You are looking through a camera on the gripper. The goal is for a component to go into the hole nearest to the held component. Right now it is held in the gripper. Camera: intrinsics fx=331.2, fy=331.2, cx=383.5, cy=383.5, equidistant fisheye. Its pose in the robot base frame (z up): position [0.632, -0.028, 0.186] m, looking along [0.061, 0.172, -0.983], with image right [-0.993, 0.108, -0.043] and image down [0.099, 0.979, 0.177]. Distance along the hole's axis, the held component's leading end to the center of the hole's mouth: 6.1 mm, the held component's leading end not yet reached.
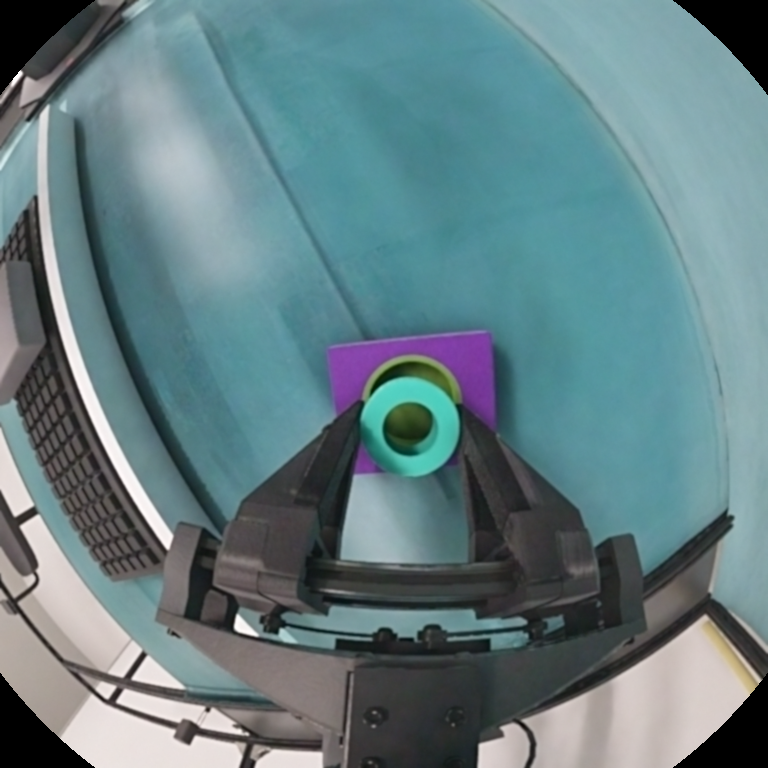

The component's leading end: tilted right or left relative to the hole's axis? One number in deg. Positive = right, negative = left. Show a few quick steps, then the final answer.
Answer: Leading end at (408, 421)
10 mm back along its center line: (409, 425)
If it were straight, that would be at (409, 428)
The difference has a component of 0.5 px right
At about 2.21 px/mm, that's 0.5 / 2.21 = 0.2 mm
Its back end leans asin(0.2 / 10) = 1° that way, so its leading end points left
=> -1

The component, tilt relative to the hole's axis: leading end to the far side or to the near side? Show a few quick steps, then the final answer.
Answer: Leading end at (408, 421)
10 mm back along its center line: (409, 425)
If it were straight, that would be at (409, 428)
The difference has a component of 2.5 px to the near side
At about 2.1 px/mm, that's 2.5 / 2.1 = 1.2 mm
Its back end leans asin(1.2 / 10) = 7° that way, so its leading end points to the far side
=> far side

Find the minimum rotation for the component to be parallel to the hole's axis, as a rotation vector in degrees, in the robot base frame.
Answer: [-7, 1, 0]

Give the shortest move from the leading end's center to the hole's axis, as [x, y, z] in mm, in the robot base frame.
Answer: [-2.6, -6.4, 0.0]

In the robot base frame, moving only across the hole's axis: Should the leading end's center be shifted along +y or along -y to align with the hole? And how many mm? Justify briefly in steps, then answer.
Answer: Move right ≈ 2.8 mm, along [-1.00, -0.04, 0.00]
Move to the far side ≈ -6.3 mm, along [-0.04, 1.00, 0.00]
y: 2.8 × -0.04 + -6.3 × 1.0 = -6.4 mm
=> -y, 6.4 mm

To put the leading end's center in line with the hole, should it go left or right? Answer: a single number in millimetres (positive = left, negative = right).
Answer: -2.8

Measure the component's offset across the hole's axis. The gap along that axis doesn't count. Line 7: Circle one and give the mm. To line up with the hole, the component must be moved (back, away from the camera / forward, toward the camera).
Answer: Forward, toward the camera, 6.3 mm

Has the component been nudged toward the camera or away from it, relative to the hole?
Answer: Away from it

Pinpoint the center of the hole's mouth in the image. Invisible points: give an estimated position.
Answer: (412, 405)

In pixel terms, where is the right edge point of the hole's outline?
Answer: (456, 399)

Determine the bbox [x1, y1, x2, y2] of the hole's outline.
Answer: [367, 361, 456, 447]

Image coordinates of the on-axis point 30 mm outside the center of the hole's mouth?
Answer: (415, 423)

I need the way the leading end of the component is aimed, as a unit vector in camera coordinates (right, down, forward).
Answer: [0.04, -0.06, 1.00]

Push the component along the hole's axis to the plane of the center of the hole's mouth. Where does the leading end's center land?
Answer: (408, 418)
